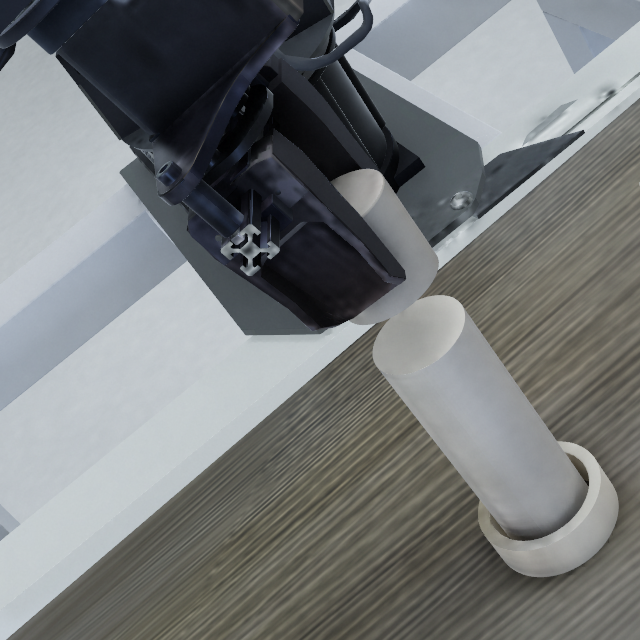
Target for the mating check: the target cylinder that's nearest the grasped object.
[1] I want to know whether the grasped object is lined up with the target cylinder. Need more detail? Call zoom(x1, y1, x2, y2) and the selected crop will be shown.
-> zoom(290, 220, 500, 430)
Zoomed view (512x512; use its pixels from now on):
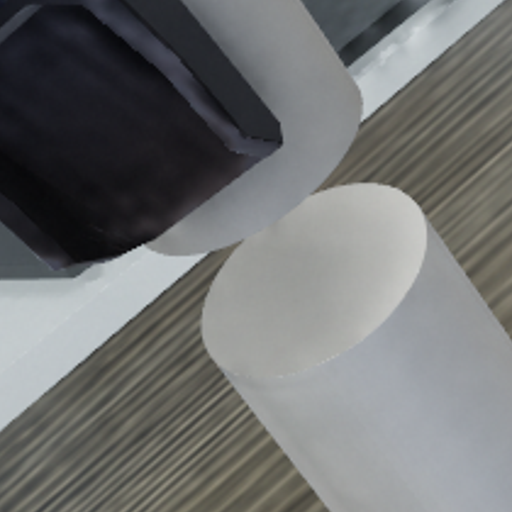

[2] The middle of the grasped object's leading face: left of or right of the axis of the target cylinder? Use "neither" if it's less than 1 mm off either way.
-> Right

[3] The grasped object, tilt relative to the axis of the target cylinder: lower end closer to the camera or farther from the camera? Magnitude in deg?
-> Closer, 5°

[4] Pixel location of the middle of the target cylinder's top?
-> (312, 278)

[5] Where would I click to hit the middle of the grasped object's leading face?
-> (246, 160)

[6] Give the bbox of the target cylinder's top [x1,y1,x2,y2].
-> [200, 184, 426, 375]

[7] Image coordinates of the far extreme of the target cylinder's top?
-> (268, 218)

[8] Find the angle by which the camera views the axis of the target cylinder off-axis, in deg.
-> 54°

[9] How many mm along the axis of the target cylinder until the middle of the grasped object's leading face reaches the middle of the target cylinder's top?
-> 18.3 mm

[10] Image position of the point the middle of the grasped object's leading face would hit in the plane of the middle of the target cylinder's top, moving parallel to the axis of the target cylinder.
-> (325, 269)
